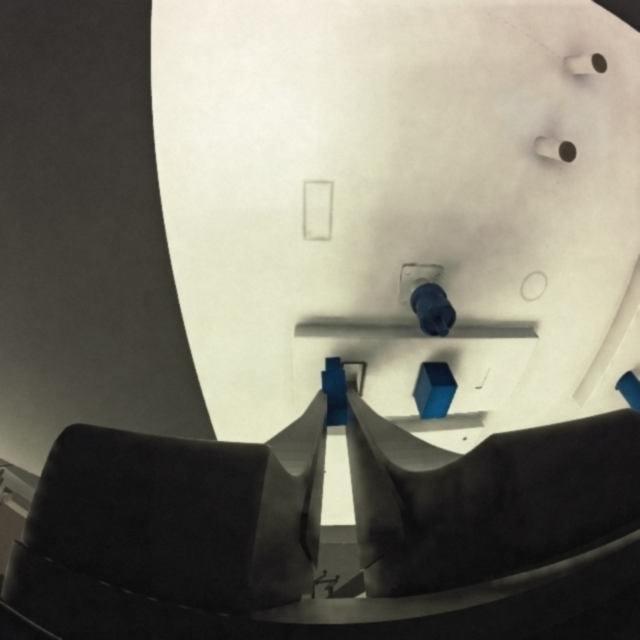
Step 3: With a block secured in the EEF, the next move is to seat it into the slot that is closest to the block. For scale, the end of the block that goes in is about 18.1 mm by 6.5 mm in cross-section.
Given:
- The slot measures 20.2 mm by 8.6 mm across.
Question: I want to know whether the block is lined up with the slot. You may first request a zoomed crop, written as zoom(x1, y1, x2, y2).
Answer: zoom(260, 310, 390, 440)
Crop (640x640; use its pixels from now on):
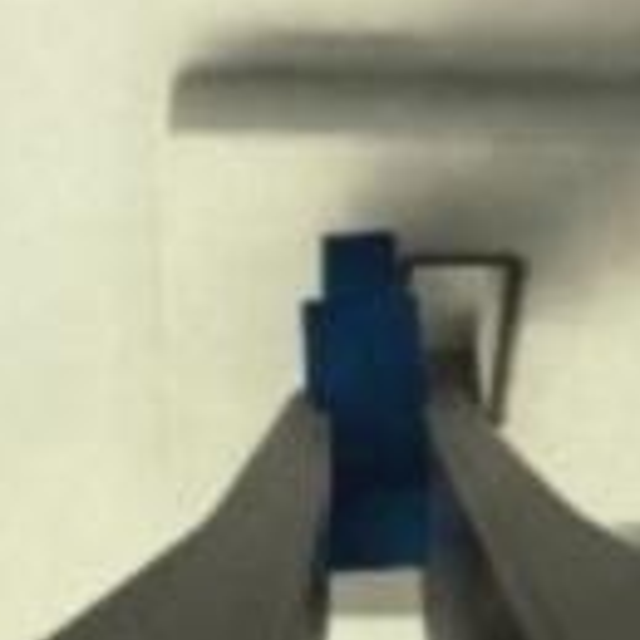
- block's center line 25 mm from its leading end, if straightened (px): [380, 525]

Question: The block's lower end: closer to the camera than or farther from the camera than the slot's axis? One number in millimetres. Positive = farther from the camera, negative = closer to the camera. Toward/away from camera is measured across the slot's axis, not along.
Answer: -6

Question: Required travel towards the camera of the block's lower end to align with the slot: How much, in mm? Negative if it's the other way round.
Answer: -6
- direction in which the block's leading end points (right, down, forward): [0.01, -0.54, 0.84]
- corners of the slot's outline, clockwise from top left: [411, 267], [510, 267], [488, 425], [398, 426]

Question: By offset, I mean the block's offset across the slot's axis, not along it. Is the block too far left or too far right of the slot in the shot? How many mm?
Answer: Left, 7 mm

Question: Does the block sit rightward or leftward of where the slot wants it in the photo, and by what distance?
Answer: Leftward, 7 mm
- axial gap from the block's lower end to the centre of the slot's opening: 0 mm
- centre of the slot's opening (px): [451, 350]

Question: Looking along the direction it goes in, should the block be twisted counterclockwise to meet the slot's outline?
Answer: No.

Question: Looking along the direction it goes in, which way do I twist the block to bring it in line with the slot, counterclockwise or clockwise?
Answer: Twist it 8° clockwise.
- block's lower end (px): [367, 308]

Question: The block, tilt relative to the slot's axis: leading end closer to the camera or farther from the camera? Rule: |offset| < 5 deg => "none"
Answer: none
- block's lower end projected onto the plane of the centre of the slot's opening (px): [367, 306]
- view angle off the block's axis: 42 deg

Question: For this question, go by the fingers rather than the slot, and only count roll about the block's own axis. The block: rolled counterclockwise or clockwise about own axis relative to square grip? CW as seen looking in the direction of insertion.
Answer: counterclockwise
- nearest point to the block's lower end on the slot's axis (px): [452, 353]
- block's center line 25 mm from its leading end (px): [376, 523]
